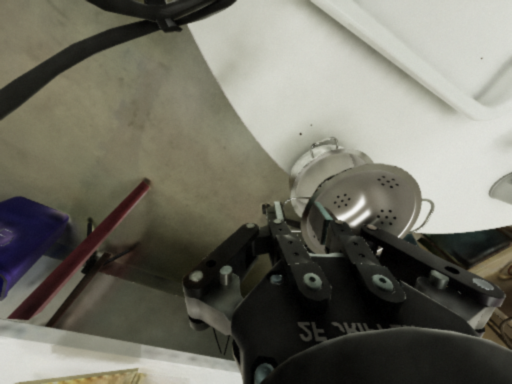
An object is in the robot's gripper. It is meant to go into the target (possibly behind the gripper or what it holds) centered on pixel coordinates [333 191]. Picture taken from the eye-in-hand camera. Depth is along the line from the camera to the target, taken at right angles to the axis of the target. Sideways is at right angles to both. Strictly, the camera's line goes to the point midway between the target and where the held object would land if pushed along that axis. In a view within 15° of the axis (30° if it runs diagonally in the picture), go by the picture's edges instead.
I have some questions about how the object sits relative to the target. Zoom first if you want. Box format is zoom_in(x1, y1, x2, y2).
zoom_in(250, 100, 420, 270)
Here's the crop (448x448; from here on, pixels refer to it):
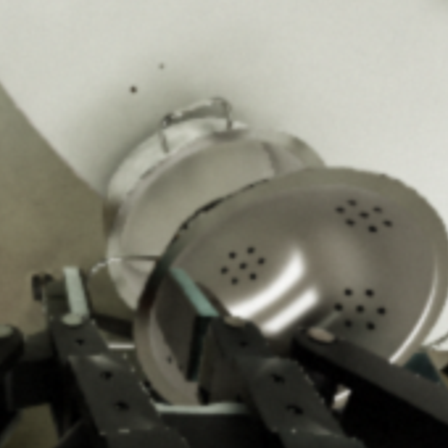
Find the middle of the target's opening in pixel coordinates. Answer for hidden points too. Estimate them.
(220, 240)
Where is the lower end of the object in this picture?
(235, 257)
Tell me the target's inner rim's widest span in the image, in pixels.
220 px
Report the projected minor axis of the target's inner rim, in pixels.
161 px
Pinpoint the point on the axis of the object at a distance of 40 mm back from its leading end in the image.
(288, 315)
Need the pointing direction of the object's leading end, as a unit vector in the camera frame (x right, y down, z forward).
[-0.01, -0.44, 0.90]
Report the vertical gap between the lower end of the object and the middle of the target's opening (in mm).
18.4 mm
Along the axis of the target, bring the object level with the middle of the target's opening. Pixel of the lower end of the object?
(214, 234)
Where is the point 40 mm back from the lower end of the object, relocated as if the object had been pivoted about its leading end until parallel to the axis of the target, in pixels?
(293, 322)
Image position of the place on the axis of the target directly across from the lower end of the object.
(240, 262)
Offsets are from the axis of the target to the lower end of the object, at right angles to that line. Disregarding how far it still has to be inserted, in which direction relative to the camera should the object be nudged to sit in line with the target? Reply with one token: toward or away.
away
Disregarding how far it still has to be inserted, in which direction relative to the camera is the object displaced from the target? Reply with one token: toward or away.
toward
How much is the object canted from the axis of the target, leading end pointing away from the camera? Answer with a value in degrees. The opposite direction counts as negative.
+5.8
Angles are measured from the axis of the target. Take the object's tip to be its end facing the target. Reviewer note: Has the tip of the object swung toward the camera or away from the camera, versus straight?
The tip has swung 5.8° away from the camera.
